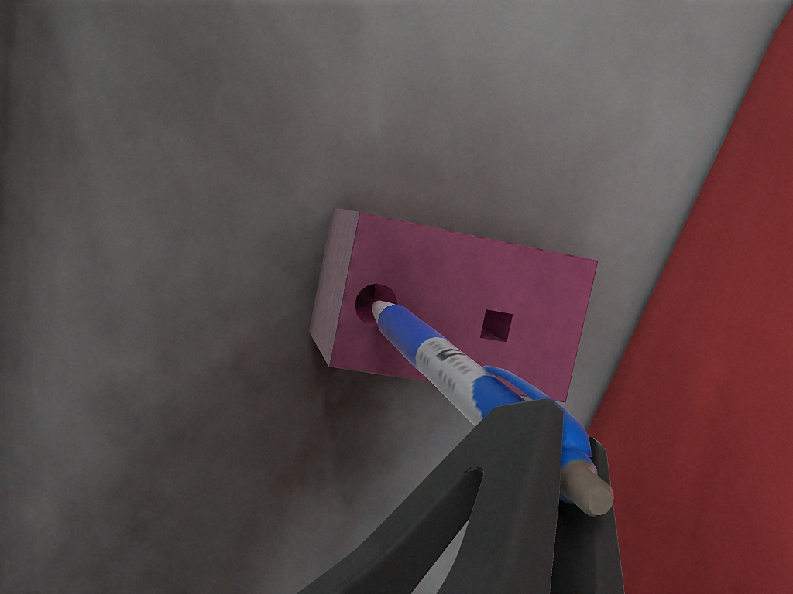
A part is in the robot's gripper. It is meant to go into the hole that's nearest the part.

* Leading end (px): (378, 307)
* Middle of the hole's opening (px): (376, 305)
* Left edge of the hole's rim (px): (354, 305)
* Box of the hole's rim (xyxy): [354, 283, 397, 326]
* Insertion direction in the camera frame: [-0.22, -0.14, 0.97]
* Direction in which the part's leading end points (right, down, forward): [-0.25, -0.18, 0.95]
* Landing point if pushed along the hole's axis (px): (376, 305)

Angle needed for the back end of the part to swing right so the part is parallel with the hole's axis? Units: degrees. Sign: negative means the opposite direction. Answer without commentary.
-2

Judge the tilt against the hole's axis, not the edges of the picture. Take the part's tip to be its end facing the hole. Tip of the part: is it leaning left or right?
Left.

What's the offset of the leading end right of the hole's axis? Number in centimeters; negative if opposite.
0.00

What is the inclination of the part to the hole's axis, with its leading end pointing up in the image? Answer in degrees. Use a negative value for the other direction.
3

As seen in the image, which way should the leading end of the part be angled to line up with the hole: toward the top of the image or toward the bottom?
bottom
